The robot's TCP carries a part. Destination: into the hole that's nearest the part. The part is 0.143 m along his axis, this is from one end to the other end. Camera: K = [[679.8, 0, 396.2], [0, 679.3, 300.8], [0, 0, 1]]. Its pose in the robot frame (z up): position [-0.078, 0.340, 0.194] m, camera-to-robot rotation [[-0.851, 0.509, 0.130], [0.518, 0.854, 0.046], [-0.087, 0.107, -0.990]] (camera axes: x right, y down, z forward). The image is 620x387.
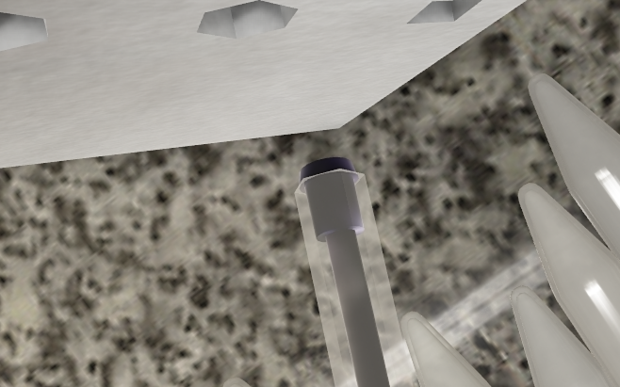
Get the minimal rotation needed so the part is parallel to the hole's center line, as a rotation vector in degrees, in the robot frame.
[-13, 5, -3]
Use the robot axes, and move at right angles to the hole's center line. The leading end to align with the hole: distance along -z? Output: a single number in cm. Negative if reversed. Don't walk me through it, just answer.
-0.05
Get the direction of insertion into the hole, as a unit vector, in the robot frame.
[-0.34, -0.94, 0.00]
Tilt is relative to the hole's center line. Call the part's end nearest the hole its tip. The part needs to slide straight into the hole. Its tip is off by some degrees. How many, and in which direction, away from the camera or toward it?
14 degrees, away from the camera.
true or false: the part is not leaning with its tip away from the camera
false
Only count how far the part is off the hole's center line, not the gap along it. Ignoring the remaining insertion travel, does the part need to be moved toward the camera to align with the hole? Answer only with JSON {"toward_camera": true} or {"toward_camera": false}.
{"toward_camera": false}
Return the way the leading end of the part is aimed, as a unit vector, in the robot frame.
[-0.28, -0.93, -0.24]
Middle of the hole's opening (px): [247, 20]
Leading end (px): [325, 166]
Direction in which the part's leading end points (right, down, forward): [-0.22, -0.96, 0.16]
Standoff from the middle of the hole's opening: 1.72 cm
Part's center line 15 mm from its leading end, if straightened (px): [352, 297]
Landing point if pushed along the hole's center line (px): [293, 11]
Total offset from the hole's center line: 0.53 cm
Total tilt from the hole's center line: 14°
